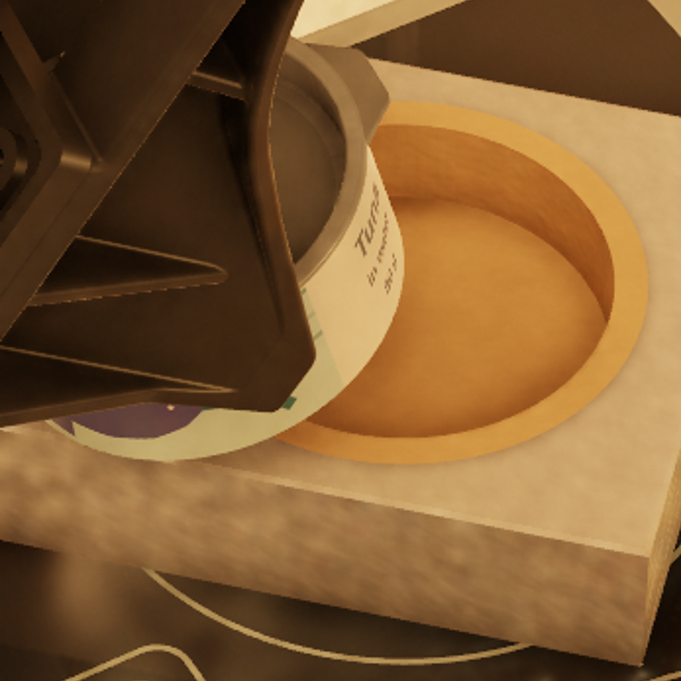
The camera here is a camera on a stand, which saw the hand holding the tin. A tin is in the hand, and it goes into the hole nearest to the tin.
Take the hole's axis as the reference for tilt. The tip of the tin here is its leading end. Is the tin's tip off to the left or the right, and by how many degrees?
The right, 13.7°
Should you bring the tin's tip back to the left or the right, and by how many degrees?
The left, 13.7°
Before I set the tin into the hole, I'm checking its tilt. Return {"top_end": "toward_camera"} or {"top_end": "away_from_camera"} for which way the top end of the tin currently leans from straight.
{"top_end": "toward_camera"}
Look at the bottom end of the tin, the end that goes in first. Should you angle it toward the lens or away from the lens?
toward
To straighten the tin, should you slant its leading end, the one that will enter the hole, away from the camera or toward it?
toward
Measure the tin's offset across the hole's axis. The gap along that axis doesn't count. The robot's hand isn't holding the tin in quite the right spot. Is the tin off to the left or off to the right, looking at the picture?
It's off to the left.
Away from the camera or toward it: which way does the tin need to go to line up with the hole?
away
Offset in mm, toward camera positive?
11 mm
